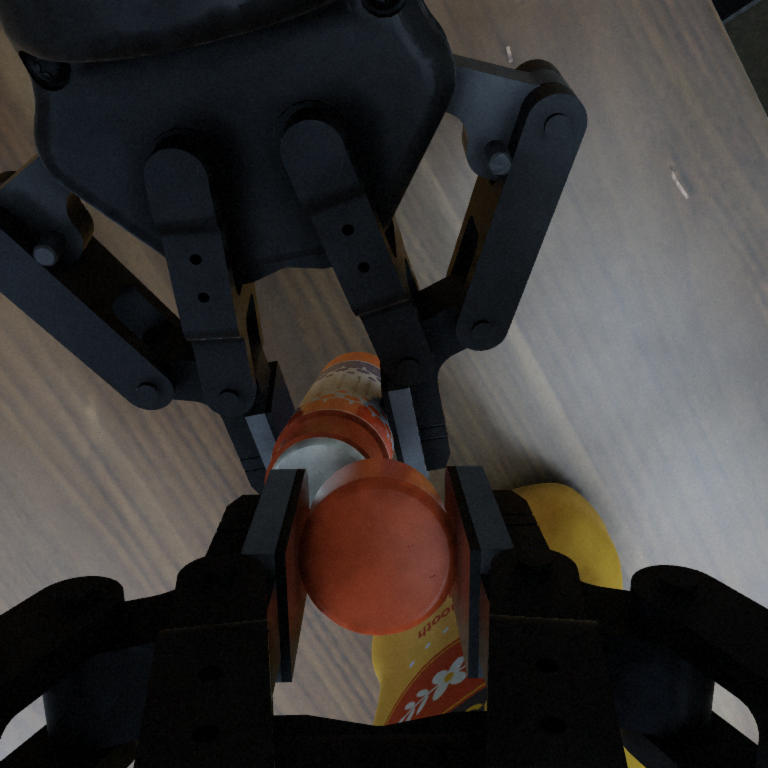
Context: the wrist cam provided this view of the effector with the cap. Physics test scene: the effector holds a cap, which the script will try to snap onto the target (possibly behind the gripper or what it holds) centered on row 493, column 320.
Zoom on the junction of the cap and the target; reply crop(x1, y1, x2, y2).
crop(140, 348, 560, 768)
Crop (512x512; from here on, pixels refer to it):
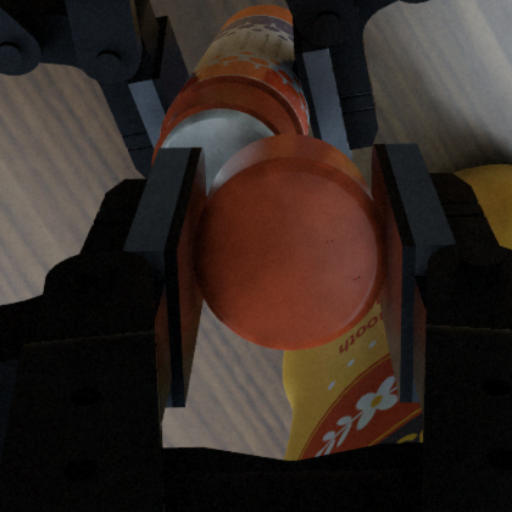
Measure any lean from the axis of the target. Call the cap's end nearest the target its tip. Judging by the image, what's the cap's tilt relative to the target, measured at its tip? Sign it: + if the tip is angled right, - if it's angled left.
-2°
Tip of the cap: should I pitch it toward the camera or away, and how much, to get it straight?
Toward, 10°
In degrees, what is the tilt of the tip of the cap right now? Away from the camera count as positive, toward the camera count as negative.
+10°
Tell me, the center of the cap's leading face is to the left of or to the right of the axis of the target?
right
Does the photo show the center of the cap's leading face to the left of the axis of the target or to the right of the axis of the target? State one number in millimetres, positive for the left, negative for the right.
-13.0
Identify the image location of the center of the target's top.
(219, 176)
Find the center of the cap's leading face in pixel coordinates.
(289, 217)
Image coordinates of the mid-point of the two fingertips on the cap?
(290, 220)
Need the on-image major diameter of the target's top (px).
133 px
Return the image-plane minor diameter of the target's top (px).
124 px
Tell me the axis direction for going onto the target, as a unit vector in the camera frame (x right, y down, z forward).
[0.06, -0.20, 0.98]
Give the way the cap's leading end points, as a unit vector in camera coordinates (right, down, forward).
[-0.02, -0.04, 1.00]
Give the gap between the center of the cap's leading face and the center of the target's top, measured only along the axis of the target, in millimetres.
8.6 mm
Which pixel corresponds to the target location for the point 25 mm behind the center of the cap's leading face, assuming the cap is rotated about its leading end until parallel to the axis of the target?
(277, 285)
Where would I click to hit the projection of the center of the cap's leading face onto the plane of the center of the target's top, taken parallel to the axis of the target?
(292, 198)
